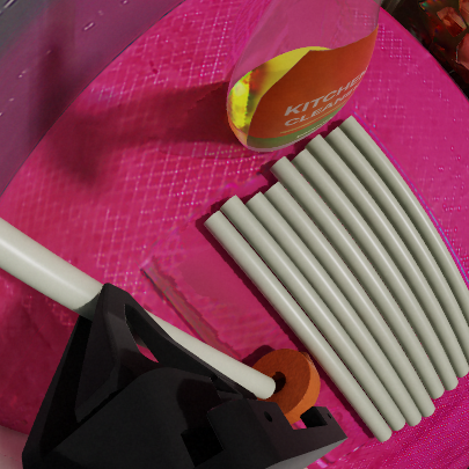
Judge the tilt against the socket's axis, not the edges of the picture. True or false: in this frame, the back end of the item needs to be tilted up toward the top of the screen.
True

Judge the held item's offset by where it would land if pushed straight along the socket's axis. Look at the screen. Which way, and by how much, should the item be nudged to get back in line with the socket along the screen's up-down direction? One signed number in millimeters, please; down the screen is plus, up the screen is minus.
-7.7 mm

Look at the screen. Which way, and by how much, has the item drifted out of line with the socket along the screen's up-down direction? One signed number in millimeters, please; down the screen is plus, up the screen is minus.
+7.7 mm

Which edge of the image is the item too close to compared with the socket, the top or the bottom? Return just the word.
bottom

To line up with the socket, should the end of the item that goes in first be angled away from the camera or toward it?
toward

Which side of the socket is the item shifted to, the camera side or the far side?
The camera side, 3.4 mm.

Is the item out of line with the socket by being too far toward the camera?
Yes

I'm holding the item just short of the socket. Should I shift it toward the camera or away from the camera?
I should shift it away from the camera.
